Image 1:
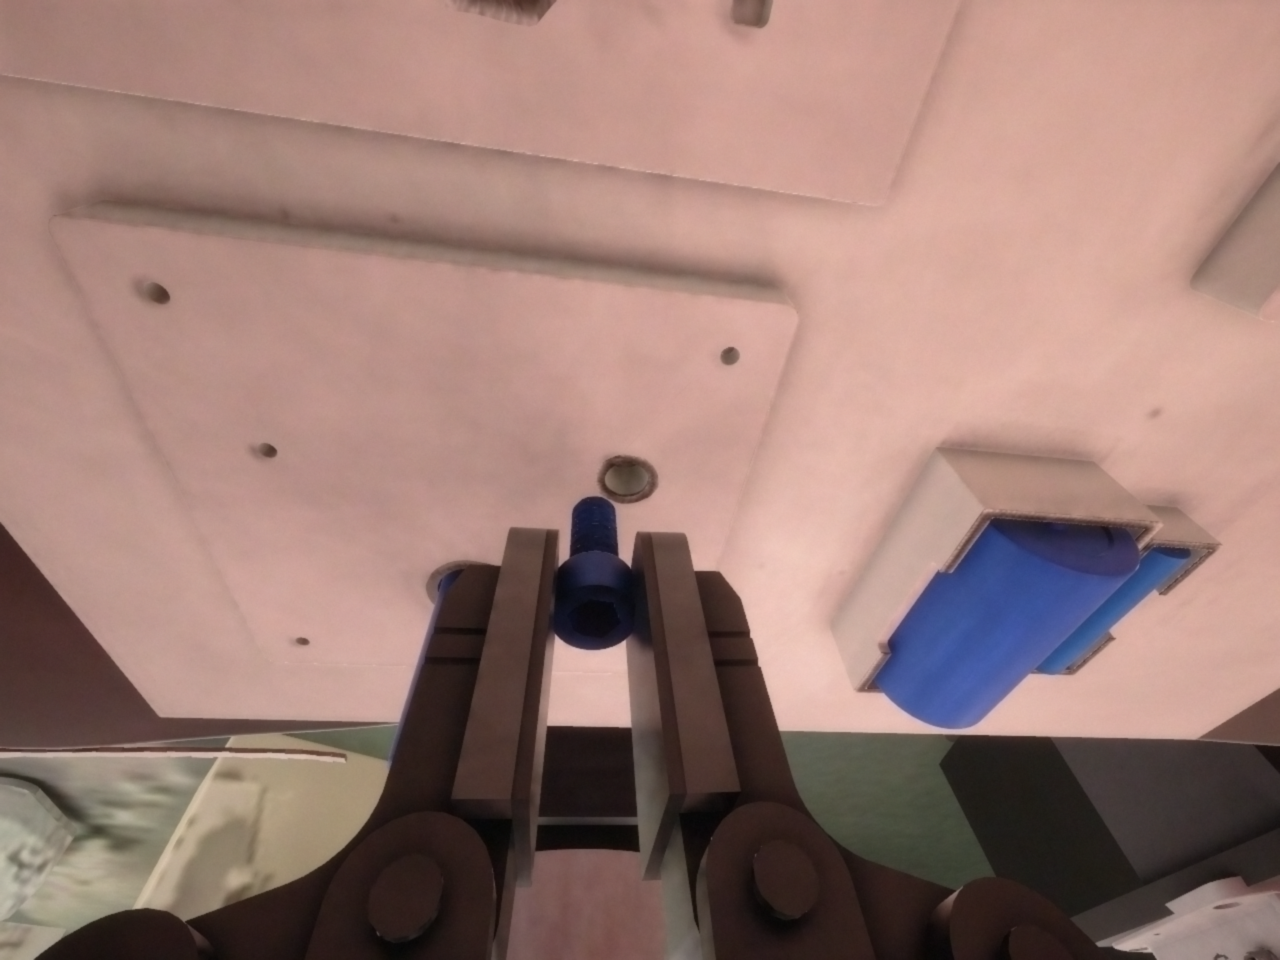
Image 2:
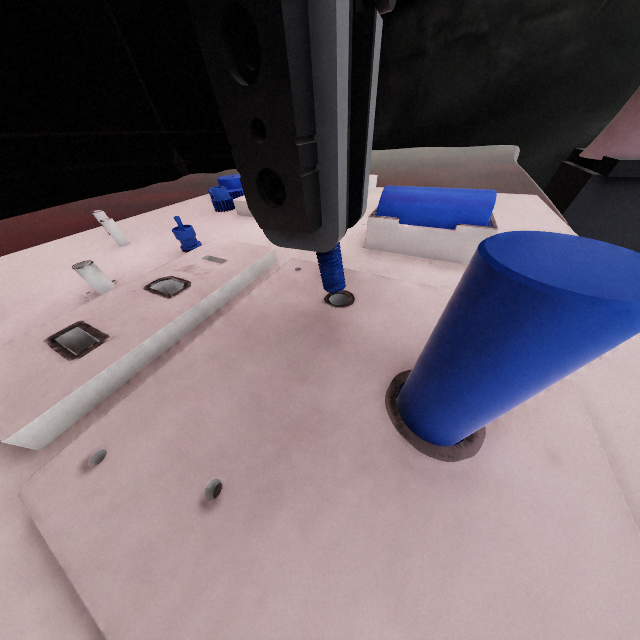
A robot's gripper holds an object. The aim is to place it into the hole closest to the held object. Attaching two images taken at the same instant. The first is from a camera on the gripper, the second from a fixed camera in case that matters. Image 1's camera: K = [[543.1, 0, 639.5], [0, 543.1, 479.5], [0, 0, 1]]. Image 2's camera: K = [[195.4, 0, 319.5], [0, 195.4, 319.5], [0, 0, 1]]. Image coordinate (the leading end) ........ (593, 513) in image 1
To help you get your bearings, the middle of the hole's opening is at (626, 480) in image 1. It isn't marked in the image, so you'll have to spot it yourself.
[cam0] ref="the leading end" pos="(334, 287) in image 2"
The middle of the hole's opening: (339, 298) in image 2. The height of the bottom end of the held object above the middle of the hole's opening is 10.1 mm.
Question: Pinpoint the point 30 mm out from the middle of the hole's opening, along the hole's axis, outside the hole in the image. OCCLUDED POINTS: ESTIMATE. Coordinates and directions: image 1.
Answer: (632, 598)
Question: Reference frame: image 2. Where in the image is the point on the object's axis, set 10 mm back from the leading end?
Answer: (329, 261)
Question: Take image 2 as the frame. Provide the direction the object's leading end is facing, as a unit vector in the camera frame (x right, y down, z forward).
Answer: [0.20, 0.75, 0.63]
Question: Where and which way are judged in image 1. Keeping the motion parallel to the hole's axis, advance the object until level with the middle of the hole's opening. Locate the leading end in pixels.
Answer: (594, 479)
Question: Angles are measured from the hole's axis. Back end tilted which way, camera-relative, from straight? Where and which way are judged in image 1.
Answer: Toward the camera.
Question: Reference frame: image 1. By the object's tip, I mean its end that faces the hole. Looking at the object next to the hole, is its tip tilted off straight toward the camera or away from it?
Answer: Its tip is tilted off away from the camera.
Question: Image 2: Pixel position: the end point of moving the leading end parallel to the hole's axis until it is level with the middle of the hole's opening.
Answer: (334, 308)
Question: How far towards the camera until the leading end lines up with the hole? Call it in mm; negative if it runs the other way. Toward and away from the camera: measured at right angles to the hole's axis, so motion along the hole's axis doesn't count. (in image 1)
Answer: -0.3
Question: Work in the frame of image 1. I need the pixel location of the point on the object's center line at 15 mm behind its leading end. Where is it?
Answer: (594, 562)
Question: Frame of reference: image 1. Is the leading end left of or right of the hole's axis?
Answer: left
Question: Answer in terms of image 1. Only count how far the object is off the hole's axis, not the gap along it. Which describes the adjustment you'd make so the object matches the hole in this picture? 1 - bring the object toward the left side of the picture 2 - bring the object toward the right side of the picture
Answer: 2
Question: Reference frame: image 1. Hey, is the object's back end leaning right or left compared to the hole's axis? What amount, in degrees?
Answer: 1 deg right
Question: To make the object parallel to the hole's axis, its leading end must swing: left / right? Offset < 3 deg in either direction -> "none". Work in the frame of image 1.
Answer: none
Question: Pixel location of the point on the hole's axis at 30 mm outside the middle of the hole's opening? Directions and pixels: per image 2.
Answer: (341, 222)
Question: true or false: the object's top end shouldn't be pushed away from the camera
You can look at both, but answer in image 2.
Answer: true
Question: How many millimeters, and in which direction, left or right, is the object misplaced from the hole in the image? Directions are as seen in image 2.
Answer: 2.0 mm, left
